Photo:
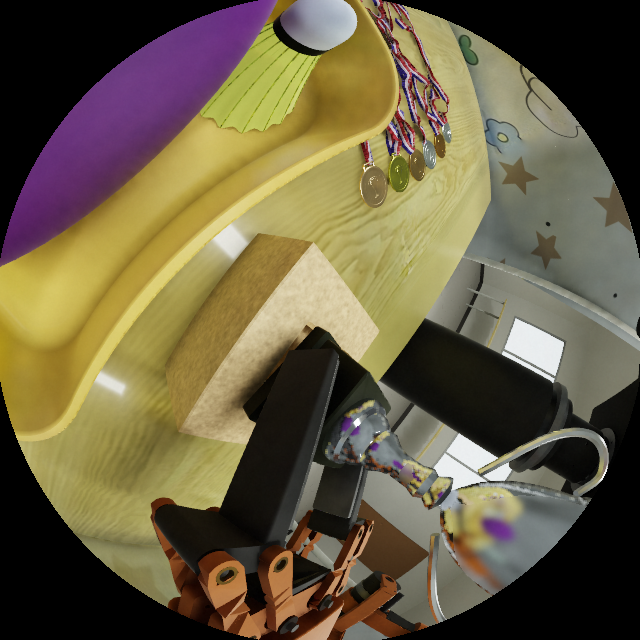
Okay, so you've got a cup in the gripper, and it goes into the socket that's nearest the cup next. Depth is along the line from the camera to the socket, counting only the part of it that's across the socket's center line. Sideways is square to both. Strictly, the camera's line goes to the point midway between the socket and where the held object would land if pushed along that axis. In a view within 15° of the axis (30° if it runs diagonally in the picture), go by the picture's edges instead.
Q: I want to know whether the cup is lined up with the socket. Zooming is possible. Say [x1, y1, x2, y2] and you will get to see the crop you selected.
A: [220, 250, 550, 580]
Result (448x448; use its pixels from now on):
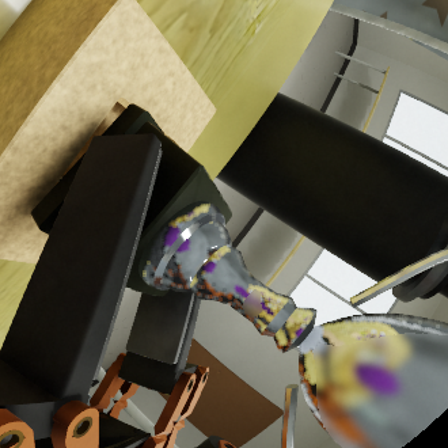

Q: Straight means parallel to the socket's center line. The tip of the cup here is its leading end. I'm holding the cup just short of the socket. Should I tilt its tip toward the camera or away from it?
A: Toward the camera.

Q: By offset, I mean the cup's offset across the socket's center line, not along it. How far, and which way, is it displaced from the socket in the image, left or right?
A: 2.3 mm left

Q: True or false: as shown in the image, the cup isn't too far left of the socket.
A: False

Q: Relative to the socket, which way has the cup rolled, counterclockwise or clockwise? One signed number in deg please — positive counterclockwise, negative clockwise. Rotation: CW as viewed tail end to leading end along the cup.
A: -10

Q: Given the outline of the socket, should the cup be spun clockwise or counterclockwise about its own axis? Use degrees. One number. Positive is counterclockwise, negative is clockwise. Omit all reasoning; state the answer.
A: 10

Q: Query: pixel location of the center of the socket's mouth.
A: (114, 179)

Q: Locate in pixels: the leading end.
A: (116, 189)

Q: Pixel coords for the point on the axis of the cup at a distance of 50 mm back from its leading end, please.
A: (216, 273)

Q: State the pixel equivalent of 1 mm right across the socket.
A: 2.6

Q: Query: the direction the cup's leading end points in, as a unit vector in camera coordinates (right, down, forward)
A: [-0.60, -0.30, 0.74]

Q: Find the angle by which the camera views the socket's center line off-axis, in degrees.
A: 53°

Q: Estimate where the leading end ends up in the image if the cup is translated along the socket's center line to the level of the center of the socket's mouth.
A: (110, 183)
